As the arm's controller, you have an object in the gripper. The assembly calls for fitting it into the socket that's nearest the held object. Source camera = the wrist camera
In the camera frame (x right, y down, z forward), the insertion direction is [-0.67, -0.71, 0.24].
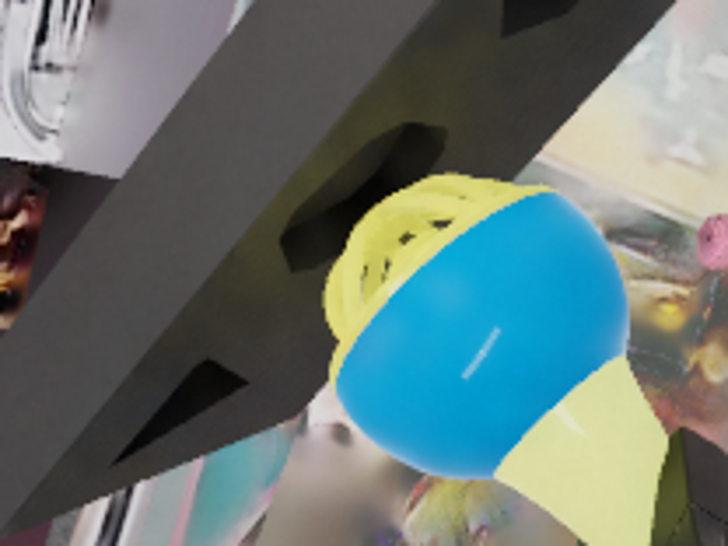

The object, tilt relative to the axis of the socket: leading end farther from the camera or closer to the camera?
farther
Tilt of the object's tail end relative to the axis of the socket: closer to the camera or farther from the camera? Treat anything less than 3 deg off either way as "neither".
closer
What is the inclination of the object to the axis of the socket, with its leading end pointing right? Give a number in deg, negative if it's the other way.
0.0
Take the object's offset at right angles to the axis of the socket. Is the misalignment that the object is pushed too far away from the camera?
No
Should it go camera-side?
No.
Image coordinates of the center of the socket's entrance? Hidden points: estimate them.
(365,197)
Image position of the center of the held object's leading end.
(382,217)
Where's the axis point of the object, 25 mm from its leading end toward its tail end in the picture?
(455,298)
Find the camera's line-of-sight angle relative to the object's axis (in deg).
66.0
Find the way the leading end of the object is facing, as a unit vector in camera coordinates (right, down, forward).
[-0.65, -0.68, 0.33]
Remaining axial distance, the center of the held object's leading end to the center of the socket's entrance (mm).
11.6 mm
